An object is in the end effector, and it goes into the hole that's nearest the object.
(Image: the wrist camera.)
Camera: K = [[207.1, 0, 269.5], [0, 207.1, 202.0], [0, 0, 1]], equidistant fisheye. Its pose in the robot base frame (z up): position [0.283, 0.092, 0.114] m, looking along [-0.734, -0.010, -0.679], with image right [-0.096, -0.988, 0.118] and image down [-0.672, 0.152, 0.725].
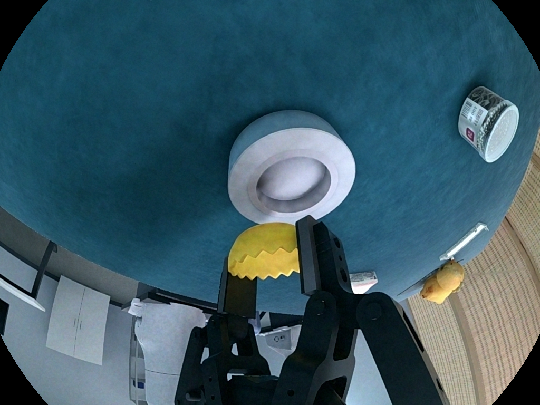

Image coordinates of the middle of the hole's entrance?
(294, 188)

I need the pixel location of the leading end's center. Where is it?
(269, 233)

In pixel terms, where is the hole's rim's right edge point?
(331, 180)

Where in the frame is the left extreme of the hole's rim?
(257, 196)

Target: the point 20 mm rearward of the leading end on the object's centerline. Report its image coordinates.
(274, 267)

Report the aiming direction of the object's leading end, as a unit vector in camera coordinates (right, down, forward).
[-0.14, -0.81, 0.56]

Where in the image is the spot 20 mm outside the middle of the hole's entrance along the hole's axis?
(302, 213)

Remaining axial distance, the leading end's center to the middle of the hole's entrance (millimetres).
23 mm

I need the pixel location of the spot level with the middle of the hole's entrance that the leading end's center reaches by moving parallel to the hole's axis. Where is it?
(264, 203)

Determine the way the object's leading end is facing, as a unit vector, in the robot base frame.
[0.15, 0.01, -0.99]

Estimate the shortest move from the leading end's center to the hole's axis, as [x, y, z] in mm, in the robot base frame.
[9.4, -19.4, 0.0]

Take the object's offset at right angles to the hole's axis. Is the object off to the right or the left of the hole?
It's off to the left.

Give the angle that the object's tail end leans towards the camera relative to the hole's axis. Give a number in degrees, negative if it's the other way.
-8.4

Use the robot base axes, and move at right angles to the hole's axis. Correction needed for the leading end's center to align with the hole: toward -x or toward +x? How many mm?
+x, 9 mm

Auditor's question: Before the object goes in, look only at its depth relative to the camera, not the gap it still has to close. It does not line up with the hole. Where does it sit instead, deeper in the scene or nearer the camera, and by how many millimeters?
Deeper in the scene, 8 mm

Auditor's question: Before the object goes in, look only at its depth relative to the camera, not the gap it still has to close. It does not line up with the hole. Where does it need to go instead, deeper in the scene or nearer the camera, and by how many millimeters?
Nearer the camera, 8 mm
